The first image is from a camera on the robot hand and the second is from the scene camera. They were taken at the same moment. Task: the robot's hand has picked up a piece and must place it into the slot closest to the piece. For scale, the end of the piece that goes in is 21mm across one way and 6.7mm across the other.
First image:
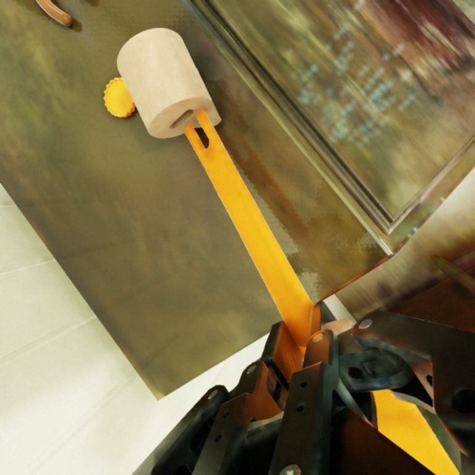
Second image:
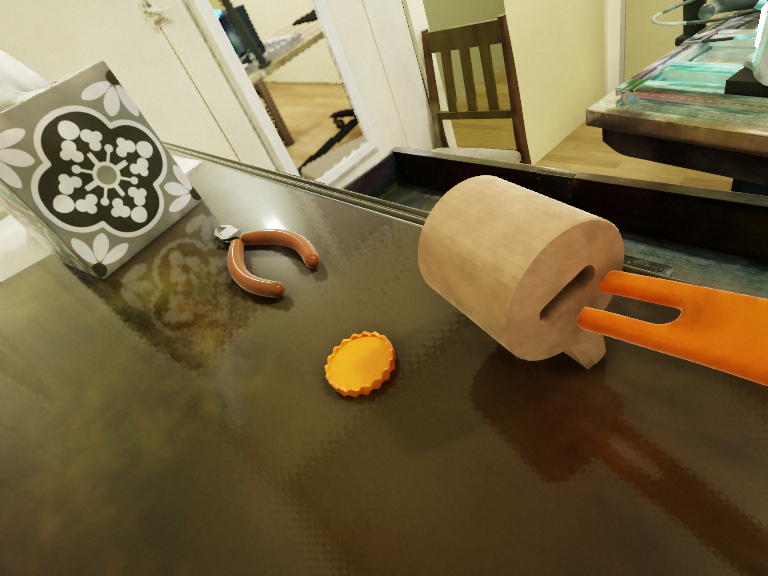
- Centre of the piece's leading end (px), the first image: [193, 120]
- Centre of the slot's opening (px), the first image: [181, 119]
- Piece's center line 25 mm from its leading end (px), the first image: [209, 148]
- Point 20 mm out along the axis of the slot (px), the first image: [194, 146]
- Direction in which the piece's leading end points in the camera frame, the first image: [-0.45, -0.85, 0.25]
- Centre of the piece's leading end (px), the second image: [593, 298]
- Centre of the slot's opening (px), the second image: [567, 295]
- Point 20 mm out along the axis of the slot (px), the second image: [627, 330]
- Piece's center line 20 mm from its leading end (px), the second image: [661, 315]
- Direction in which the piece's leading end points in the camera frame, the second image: [-0.48, -0.19, 0.86]
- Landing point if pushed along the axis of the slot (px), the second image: [584, 293]
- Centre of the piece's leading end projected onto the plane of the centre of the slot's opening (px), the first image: [191, 115]

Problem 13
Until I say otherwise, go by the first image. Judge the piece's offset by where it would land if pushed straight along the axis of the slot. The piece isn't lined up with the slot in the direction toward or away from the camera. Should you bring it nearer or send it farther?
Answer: Nearer

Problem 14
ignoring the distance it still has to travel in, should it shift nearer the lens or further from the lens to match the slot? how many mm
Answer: nearer the lens, 1.8 mm

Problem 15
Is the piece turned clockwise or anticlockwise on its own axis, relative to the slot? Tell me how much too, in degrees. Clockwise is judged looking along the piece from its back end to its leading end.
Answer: 0°

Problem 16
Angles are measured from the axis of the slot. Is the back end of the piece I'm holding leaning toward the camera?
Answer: Yes.

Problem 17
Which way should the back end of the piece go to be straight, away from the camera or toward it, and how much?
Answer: Away from the camera, 15 degrees.
